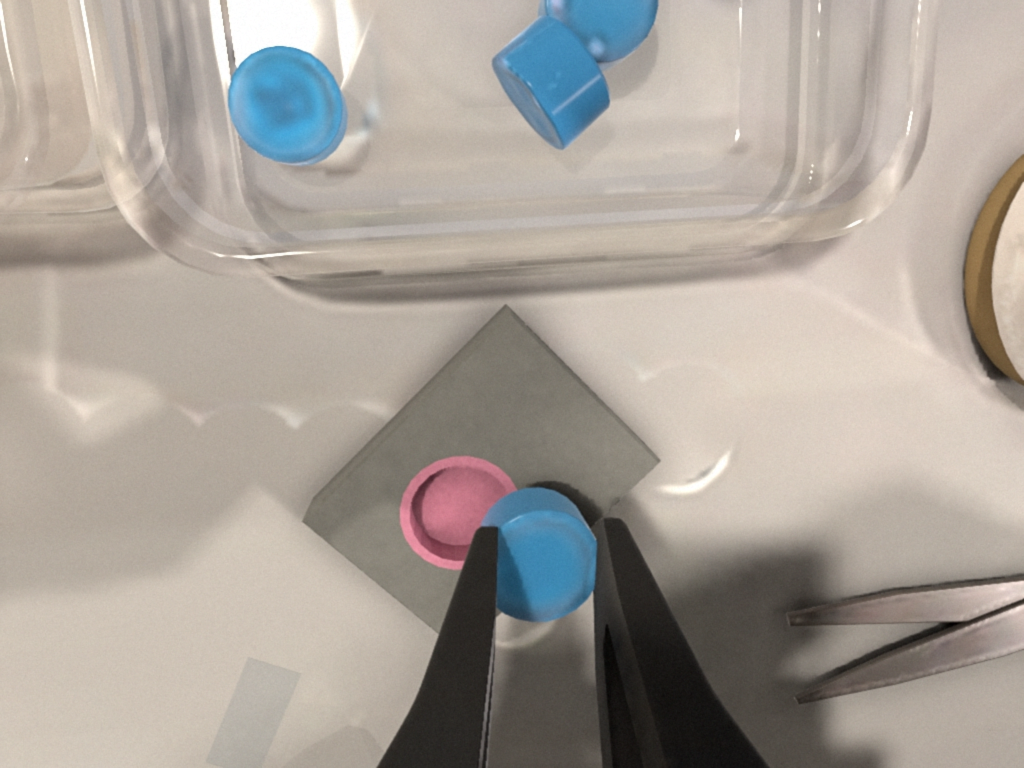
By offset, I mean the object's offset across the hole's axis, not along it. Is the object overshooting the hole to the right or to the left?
right
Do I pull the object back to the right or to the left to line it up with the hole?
left
